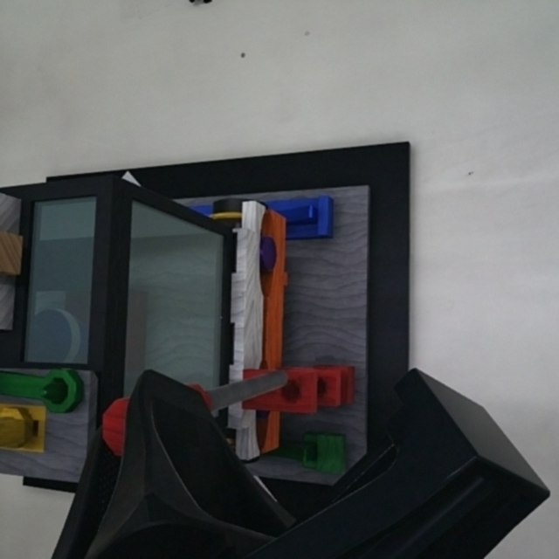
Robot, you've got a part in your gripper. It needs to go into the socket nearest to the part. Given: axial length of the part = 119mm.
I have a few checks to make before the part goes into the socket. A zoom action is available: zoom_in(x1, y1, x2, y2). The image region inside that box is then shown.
zoom_in(230, 330, 330, 430)
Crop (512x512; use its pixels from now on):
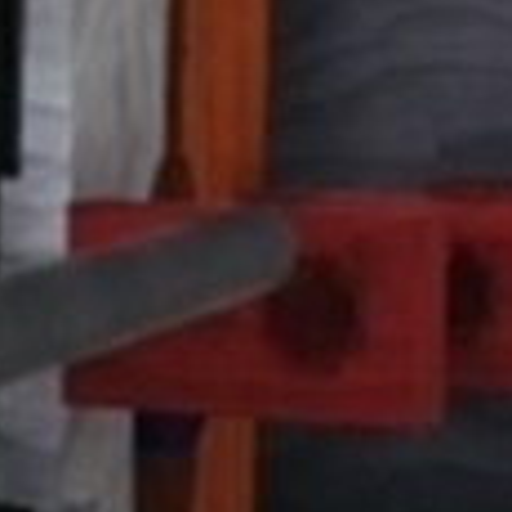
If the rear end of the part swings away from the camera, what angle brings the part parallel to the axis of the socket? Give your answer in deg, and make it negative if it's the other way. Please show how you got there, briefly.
If it were straight, the part would be seen about 21° from end-on
It's seen about 24° from end-on
Its rear end leans 24 - 21 = 3° further from the camera, so its leading end points nearer to the camera
Answer: -3
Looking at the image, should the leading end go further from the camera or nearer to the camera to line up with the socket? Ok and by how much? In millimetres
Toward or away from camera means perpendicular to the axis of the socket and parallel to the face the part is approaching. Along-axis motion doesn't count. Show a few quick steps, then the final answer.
Leading end at (280, 239), socket at (308, 316)
Gap along the axis ≈ 12.1 mm
Pushed straight in, it lands at (325, 234)
Its miss has a component of 28.4 px nearer to the camera
Scale that way ≈ 9.65 px/mm
Offset = 28.4 / 9.65 = 2.9 mm
Answer: 2.9 mm further
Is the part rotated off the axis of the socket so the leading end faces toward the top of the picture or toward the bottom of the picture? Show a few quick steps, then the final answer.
Leading end at (280, 239)
50 mm back along its center line: (32, 321)
If it were straight, that would be at (50, 267)
The difference has a component of 50.0 px toward the bottom of the picture
At about 13.18 px/mm, that's 50.0 / 13.18 = 3.8 mm
Its rear end leans asin(3.8 / 50) = 4° that way, so its leading end points toward the top of the picture
Answer: Up
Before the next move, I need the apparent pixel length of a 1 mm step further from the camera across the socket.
9.6
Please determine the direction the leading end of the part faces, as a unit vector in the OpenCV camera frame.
[0.39, 0.03, 0.92]
